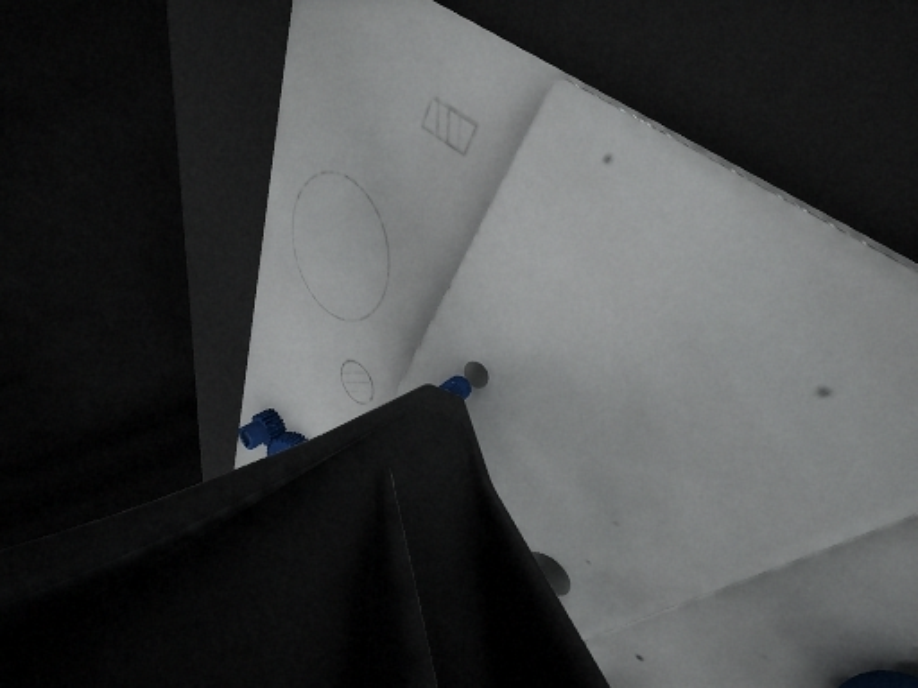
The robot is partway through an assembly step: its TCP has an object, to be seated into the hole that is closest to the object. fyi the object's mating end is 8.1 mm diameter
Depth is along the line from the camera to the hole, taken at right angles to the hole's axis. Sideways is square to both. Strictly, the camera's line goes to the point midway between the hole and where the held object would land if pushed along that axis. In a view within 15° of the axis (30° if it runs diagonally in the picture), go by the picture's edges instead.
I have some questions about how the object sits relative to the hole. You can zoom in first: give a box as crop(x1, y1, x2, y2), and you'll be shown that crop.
crop(380, 290, 560, 470)
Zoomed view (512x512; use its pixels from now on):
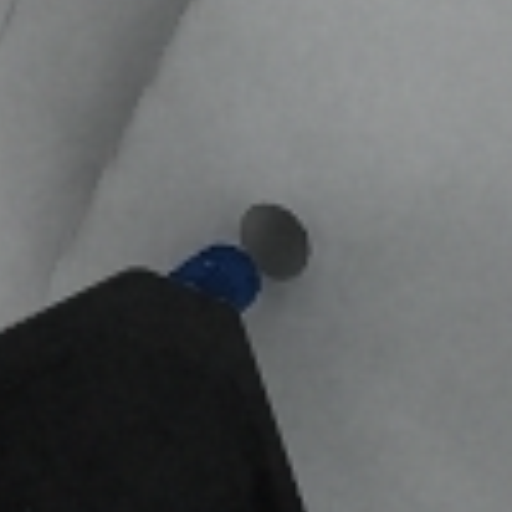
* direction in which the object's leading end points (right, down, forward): [0.41, -0.22, 0.88]
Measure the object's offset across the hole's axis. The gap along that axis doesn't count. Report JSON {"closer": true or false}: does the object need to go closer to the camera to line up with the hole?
{"closer": true}
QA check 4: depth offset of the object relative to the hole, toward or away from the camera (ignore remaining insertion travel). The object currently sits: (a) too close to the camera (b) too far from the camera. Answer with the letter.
b
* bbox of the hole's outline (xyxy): [239, 204, 308, 279]
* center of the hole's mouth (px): (273, 242)
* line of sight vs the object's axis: 32°
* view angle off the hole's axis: 39°
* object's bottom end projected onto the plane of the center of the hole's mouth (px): (239, 267)
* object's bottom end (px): (226, 276)
